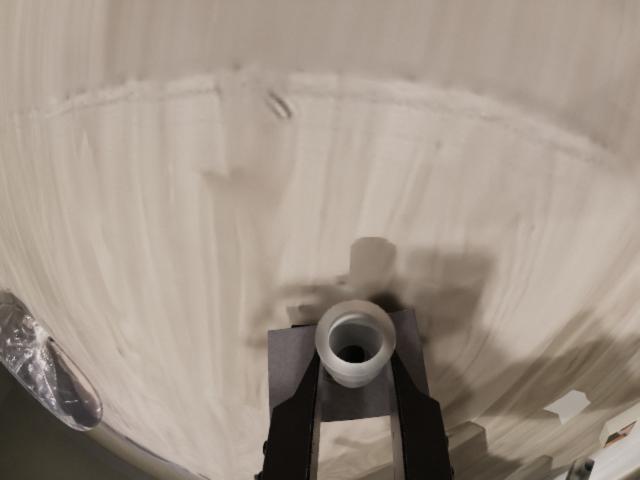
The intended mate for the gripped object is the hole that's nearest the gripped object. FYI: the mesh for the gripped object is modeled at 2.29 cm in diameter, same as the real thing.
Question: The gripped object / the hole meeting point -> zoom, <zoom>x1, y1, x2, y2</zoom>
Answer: <zoom>300, 310, 460, 470</zoom>
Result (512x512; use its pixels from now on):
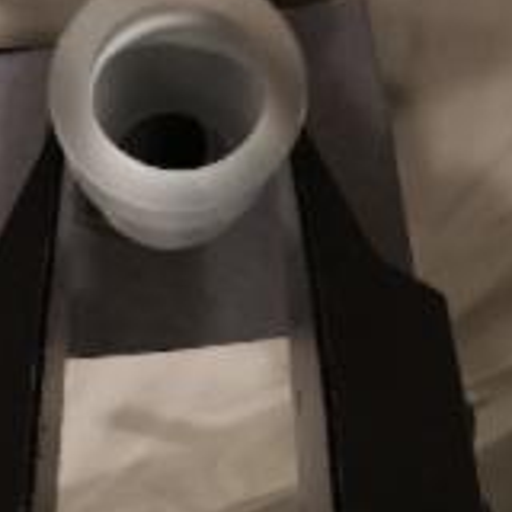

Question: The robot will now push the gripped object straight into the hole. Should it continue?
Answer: No. Tilt the gripped object's tail end 9° left and 2° down in the image, pivoting on its leading end. Move the gripped object 9.5 mm left and 7.0 mm up in the image. Then push it straight in.
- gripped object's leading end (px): [171, 171]
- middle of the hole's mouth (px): [129, 151]
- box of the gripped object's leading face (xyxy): [91, 95, 251, 248]
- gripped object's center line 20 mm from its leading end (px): [174, 137]
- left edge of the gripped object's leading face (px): [91, 173]
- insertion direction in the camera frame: [0.24, 0.52, 0.82]
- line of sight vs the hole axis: 14°
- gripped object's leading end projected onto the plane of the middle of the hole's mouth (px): [192, 192]
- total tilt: 9°
